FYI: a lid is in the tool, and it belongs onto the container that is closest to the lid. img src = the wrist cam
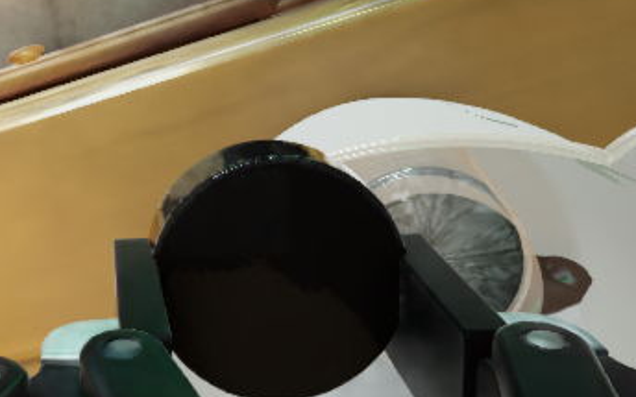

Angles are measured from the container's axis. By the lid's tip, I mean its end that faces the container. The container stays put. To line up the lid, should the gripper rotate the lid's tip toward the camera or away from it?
Rotate the tip 4° away from the camera.
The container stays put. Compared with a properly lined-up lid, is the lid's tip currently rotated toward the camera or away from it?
The tip is rotated 4° toward the camera.
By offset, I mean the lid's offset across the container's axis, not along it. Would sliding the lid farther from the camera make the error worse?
No
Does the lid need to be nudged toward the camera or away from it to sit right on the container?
Away from it
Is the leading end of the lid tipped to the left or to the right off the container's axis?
Left
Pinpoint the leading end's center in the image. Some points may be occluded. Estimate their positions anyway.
(265, 256)
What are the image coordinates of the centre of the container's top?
(427, 262)
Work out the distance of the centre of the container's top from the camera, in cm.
21.6 cm
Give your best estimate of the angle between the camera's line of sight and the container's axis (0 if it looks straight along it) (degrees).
21°
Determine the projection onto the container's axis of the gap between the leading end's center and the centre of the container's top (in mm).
42 mm
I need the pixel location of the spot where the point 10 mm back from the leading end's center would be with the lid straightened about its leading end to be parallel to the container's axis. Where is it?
(263, 276)
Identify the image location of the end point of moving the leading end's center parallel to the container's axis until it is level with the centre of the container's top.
(273, 194)
